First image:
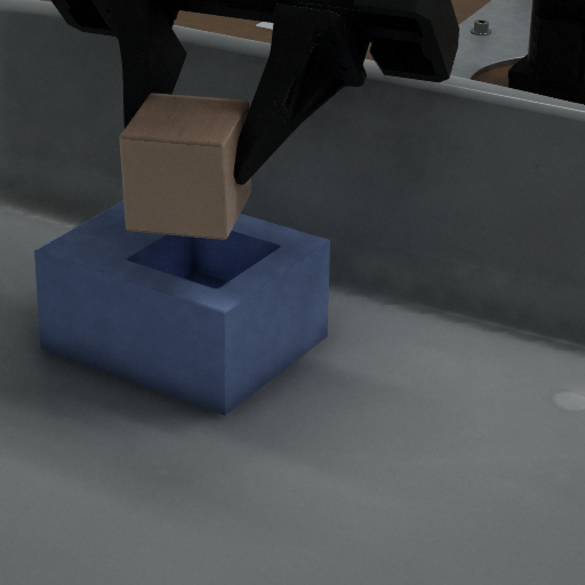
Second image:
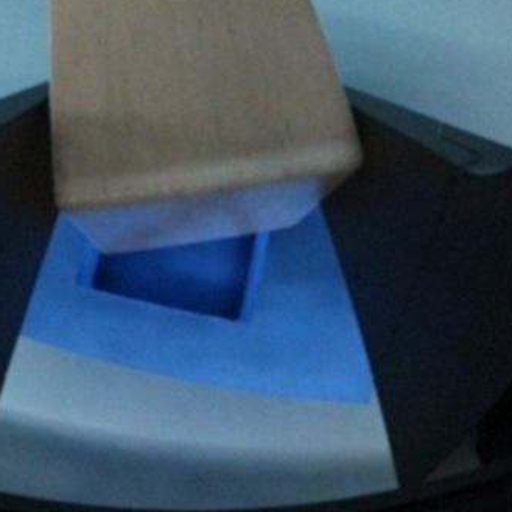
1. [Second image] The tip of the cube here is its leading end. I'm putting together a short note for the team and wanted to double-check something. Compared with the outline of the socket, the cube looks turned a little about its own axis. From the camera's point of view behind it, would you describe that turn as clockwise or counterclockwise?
Counterclockwise
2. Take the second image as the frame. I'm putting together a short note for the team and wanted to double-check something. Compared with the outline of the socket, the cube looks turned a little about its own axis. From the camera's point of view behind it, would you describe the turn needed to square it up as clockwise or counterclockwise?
Clockwise
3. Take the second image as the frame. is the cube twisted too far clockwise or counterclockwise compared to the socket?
counterclockwise
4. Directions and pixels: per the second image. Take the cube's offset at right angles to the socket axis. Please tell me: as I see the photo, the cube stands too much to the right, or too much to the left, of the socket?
Too much to the right
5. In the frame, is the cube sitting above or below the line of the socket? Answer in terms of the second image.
Above
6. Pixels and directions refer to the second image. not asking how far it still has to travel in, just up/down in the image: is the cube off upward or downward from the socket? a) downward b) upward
b
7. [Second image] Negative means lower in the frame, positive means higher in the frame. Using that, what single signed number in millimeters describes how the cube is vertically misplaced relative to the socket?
+13.3 mm
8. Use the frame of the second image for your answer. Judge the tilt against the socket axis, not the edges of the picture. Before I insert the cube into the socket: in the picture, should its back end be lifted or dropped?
Dropped
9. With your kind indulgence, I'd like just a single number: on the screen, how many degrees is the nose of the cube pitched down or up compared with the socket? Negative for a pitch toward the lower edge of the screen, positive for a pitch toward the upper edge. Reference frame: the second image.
-3°
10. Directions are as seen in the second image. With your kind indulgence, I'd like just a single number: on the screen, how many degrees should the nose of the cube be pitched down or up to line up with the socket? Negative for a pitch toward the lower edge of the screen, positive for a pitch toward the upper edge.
+3°
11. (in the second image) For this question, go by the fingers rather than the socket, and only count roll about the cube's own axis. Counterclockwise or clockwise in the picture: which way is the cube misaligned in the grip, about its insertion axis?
counterclockwise
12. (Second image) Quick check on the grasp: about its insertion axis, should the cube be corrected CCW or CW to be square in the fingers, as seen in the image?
CW
